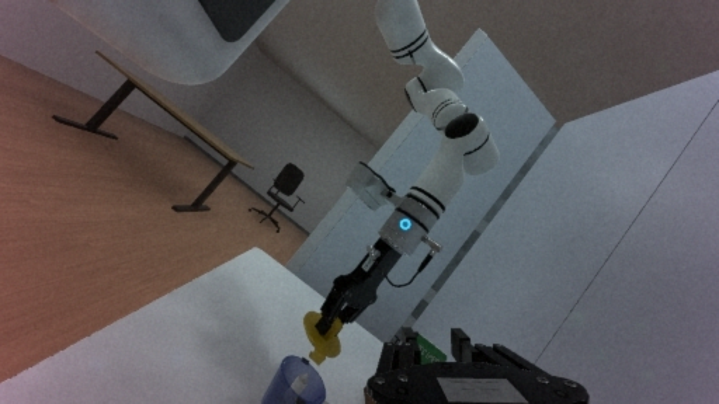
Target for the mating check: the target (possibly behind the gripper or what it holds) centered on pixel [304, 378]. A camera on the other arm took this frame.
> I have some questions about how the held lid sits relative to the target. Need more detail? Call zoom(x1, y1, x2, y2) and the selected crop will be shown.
zoom(210, 254, 360, 404)
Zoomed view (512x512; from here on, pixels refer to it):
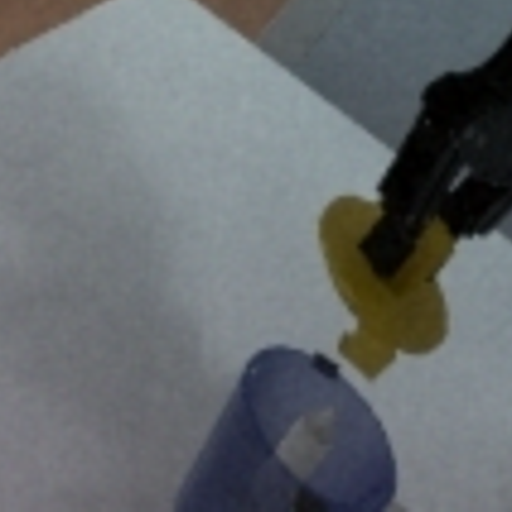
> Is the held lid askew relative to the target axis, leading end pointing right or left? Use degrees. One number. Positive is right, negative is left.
-9
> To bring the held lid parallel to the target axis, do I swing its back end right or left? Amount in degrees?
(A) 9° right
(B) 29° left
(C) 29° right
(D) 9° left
D
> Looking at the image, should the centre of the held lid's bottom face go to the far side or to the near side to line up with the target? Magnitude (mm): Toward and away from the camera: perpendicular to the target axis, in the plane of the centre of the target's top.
Hard to tell from this view: somewhere between 44.0 mm to the near side and 32.0 mm to the near side. I'd look again from closer, or from another side.
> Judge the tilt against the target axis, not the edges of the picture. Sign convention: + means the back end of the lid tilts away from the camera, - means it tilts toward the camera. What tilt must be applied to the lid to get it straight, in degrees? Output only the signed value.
+5
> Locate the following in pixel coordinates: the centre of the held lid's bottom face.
[366, 287]
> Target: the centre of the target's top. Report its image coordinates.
[321, 423]
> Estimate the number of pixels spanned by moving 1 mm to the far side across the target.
1.6
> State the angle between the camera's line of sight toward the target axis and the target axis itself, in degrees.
61
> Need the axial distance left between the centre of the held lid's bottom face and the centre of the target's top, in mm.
28.5
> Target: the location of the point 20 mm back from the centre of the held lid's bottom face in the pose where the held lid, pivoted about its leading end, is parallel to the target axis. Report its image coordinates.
[398, 247]
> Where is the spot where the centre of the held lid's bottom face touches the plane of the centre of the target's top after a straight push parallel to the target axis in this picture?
[320, 346]
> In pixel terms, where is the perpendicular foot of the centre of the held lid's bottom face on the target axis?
[373, 357]
